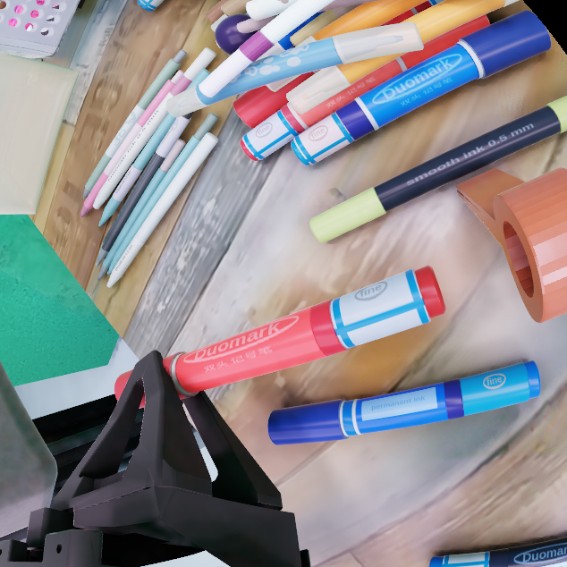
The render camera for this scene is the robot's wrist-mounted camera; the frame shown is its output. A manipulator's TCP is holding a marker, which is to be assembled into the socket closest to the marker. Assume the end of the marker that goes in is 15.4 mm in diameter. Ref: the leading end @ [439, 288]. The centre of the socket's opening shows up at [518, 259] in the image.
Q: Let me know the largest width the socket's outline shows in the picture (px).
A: 81

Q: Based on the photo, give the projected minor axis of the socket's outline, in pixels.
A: 16

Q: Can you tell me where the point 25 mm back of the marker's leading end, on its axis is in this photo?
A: [363, 315]

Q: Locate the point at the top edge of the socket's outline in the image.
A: [504, 221]

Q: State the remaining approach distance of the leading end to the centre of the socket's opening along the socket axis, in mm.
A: 25.1 mm

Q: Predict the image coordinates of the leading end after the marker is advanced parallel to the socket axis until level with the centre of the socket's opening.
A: [515, 258]

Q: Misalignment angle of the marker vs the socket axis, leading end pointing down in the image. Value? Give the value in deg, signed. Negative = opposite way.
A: 0

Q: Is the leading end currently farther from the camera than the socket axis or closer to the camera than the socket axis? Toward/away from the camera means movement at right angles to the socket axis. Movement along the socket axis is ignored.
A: Farther

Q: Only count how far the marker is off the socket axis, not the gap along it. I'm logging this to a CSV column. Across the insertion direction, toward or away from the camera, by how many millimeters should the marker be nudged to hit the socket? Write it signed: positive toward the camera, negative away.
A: 3.7
